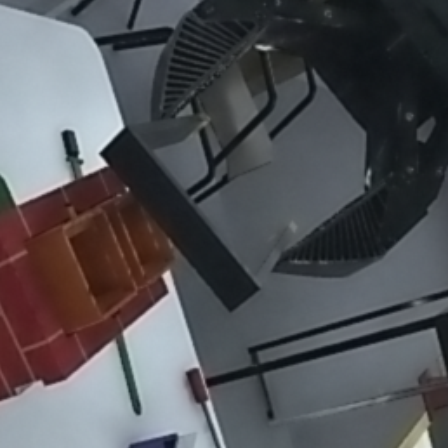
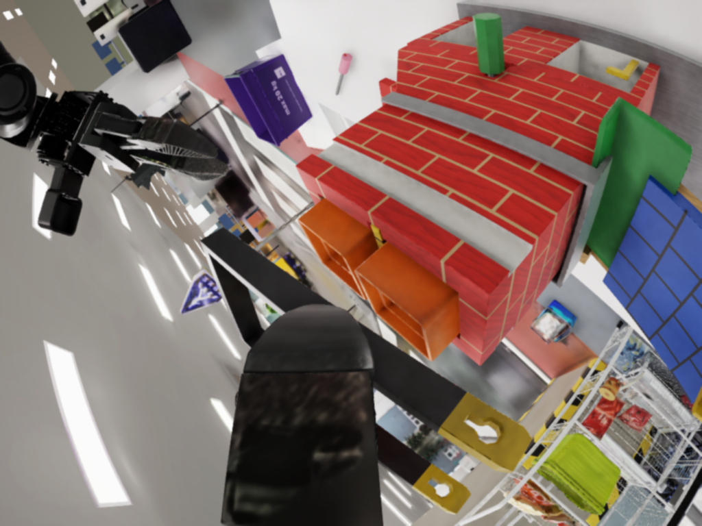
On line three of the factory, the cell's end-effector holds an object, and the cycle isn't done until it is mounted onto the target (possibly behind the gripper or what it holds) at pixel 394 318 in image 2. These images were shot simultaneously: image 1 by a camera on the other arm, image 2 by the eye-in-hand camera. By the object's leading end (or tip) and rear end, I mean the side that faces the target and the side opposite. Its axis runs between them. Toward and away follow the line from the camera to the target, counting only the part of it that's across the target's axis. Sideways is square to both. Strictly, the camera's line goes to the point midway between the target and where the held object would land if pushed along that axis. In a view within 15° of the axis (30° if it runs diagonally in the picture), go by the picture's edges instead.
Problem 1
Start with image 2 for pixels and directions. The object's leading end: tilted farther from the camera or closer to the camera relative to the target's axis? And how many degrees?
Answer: 21° farther
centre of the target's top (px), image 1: (147, 232)
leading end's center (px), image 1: (204, 207)
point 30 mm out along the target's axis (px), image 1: (204, 208)
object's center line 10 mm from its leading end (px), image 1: (221, 191)
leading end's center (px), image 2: (341, 364)
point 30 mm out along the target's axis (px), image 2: (343, 364)
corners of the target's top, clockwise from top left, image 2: (351, 265), (423, 326), (432, 365), (373, 312)
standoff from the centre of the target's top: 30.5 mm
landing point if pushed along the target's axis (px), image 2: (393, 317)
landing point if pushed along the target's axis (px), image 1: (146, 232)
